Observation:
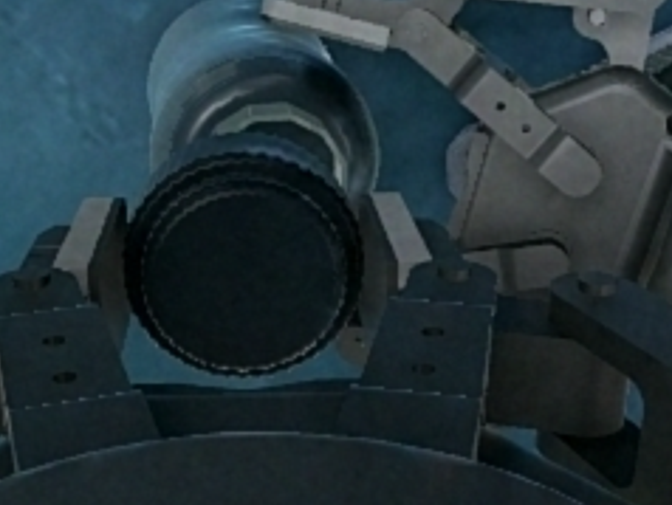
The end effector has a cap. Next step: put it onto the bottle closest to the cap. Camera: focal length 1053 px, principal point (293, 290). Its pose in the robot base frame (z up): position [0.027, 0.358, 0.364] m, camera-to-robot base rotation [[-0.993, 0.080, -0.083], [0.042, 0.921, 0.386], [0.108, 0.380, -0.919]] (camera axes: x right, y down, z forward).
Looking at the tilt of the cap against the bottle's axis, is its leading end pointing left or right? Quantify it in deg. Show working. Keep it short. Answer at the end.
Leading end at (243, 241)
20 mm back along its center line: (243, 282)
If it were straight, that would be at (250, 282)
The difference has a component of 7.6 px left
At about 6.06 px/mm, that's 7.6 / 6.06 = 1.3 mm
Its tail end leans asin(1.3 / 20) = 4° that way, so its leading end points right
So: Right, 4°
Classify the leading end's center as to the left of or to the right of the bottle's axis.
Left
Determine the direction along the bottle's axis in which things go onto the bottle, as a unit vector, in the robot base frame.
[0.00, 0.00, -1.00]
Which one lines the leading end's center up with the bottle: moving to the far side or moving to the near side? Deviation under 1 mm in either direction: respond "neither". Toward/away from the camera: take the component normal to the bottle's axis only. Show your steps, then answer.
Leading end at (243, 241), bottle at (273, 187)
Gap along the axis ≈ 56.8 mm
Pushed straight on, it lands at (227, 158)
Its miss has a component of 39.4 px to the near side
Scale that way ≈ 4.12 px/mm
Offset = 39.4 / 4.12 = 9.6 mm
So: Far side
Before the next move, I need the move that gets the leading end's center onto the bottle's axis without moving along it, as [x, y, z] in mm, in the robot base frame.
[-10.4, 7.8, 0.0]
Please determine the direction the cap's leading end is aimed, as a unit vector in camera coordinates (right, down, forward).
[-0.04, -0.38, 0.92]
